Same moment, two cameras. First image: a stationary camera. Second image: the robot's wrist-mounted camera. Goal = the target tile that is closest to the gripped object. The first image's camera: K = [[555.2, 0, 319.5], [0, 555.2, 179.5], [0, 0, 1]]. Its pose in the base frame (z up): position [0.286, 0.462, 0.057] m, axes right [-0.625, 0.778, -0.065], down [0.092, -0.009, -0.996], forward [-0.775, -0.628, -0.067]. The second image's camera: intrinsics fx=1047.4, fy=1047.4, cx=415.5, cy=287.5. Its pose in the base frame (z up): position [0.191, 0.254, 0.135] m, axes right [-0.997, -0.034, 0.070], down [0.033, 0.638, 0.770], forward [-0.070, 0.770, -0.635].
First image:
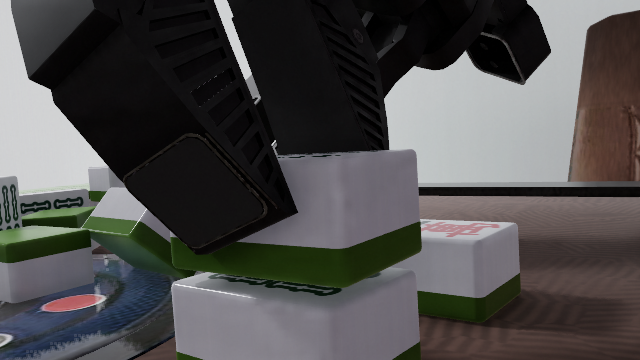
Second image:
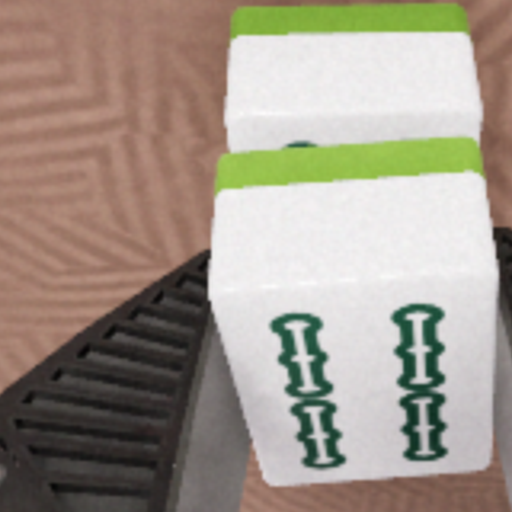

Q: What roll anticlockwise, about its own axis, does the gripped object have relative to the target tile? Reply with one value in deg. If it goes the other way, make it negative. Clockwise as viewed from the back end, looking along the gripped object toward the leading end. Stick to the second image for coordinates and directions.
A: +4
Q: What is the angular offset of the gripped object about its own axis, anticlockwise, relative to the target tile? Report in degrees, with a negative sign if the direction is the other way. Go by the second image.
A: +4
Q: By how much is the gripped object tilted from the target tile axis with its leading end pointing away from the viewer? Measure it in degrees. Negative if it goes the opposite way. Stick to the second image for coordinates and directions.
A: 0
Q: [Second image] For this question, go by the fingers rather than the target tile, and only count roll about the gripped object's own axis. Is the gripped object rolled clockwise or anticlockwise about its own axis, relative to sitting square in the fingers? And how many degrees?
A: 0°
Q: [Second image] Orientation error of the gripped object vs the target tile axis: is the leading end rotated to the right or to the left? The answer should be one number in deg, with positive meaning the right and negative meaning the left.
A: 0
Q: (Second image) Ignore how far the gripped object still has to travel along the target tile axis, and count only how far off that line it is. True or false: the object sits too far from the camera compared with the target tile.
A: True
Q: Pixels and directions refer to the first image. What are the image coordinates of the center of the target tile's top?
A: (291,275)
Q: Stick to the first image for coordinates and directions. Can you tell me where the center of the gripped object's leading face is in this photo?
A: (297,261)
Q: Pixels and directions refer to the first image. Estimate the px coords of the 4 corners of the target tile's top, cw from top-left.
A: (166,281), (268,252), (420,268), (327,309)
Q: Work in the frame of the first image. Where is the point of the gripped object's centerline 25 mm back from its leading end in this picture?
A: (290,156)
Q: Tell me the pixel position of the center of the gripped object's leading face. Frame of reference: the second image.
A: (361,258)
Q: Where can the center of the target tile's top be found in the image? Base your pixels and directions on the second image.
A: (357,234)
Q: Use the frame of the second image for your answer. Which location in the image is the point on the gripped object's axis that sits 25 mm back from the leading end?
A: (367,395)
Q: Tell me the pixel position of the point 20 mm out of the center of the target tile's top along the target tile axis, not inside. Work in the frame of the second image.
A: (361,338)
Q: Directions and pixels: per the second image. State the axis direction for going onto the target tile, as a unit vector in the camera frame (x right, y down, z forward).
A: [-0.07, -0.77, 0.63]
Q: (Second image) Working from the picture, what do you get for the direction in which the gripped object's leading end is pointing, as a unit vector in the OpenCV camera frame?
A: [-0.07, -0.77, 0.63]
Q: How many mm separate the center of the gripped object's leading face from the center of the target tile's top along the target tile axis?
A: 3.5 mm
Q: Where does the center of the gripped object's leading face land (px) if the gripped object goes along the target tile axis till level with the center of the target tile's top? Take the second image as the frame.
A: (360,241)
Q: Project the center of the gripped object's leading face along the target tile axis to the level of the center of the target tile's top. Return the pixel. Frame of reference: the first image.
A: (298,275)
